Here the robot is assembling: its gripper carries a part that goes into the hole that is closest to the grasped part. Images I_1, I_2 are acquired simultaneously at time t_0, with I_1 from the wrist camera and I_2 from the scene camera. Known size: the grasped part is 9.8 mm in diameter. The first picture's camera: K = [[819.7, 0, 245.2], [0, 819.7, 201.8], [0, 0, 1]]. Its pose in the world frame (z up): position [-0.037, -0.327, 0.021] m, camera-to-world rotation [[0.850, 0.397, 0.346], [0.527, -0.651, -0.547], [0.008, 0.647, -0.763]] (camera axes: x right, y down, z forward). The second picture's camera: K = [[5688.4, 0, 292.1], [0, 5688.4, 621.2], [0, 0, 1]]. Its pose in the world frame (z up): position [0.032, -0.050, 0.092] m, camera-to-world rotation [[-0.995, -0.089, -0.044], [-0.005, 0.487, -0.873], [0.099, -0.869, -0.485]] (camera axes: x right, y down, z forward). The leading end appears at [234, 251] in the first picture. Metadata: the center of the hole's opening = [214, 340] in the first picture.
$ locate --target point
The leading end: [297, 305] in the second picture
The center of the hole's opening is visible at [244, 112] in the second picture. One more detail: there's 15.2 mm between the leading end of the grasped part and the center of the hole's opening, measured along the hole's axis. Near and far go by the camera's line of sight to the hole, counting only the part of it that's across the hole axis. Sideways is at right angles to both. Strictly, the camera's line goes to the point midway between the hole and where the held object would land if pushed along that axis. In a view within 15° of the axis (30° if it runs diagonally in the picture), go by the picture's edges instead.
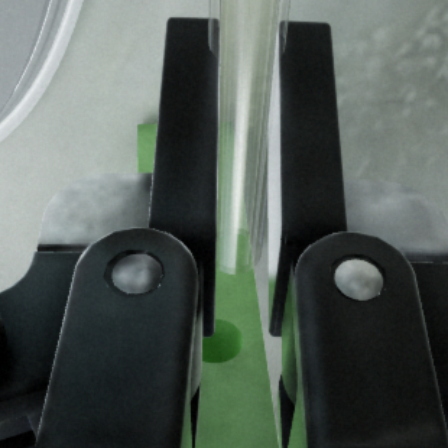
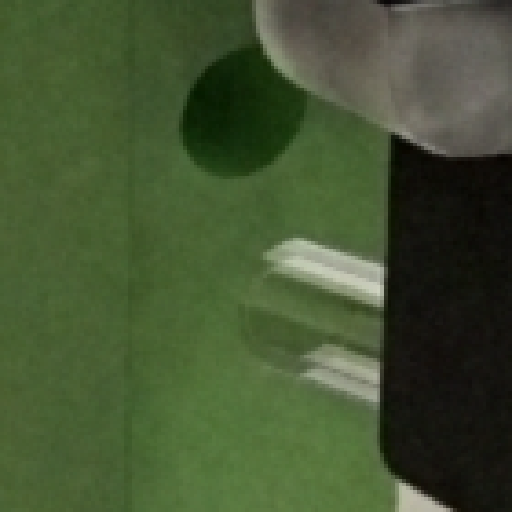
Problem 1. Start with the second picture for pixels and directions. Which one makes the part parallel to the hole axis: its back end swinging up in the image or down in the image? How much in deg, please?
11° down
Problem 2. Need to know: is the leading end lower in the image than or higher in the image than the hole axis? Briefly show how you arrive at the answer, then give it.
Leading end at [297, 305], hole at [244, 112]
Gap along the axis ≈ 15.2 mm
Pushed straight in, it lands at [195, 217]
Its miss has a component of 111.4 px down in the image
Scale that way ≈ 13.72 px/mm
Offset = 111.4 / 13.72 = 8.1 mm
Answer: Lower
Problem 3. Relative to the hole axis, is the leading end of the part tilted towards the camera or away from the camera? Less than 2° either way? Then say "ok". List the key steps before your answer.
Leading end at [297, 305]
10 mm back along its center line: [368, 330]
If it were straight, that would be at [367, 366]
The difference has a component of 19.4 px towards the camera
At about 10.76 px/mm, that's 19.4 / 10.76 = 1.8 mm
Its back end leans asin(1.8 / 10) = 10° that way, so its leading end points away from the camera
Answer: Away
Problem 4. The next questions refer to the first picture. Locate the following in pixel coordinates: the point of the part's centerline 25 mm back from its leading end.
[239, 168]
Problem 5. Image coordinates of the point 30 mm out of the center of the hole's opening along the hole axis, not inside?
[216, 218]
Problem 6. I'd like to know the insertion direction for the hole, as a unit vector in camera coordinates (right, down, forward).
[-0.04, 0.76, 0.65]
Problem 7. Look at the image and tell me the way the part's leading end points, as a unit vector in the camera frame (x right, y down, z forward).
[-0.04, 0.56, 0.83]
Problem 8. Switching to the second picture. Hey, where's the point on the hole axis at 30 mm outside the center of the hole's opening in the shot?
[454, 287]
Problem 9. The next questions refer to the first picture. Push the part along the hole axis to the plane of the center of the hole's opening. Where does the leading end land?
[232, 308]
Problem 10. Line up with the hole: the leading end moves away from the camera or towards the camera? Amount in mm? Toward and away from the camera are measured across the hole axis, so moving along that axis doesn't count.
8.0 mm towards
